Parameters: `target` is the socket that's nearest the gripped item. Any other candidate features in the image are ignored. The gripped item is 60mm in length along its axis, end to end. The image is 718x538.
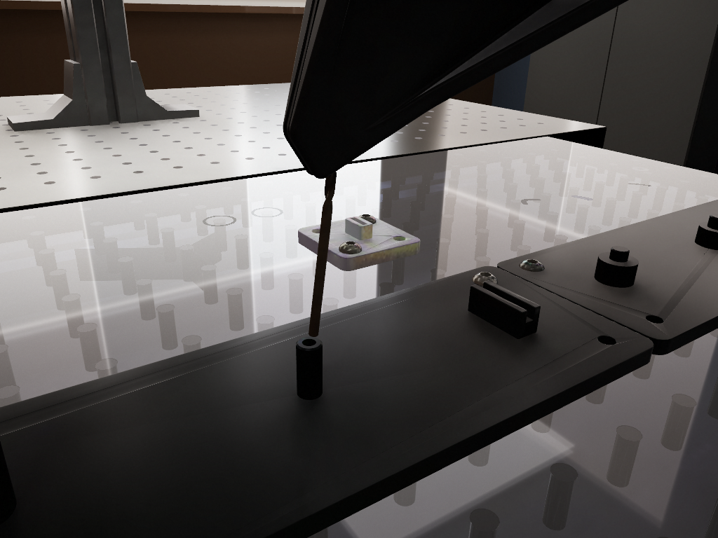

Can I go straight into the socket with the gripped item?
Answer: No. Tilt the gripped item's upper end 6° left and 7° towards the camera, pivoting on its leading end. Shift the gripped item 1 mm left and 5 mm away from the camera. Then guide it straight in.

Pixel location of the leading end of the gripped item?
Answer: [313, 335]

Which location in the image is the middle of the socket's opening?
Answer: [309, 342]

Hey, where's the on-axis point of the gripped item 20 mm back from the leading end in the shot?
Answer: [322, 252]

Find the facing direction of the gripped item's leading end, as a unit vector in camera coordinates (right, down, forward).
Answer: [-0.13, 0.95, 0.28]

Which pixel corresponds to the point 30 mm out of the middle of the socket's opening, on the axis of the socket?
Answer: [307, 225]

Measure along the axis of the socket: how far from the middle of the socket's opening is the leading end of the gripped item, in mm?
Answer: 5 mm

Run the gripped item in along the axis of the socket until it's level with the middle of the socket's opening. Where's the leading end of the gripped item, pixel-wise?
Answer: [313, 353]
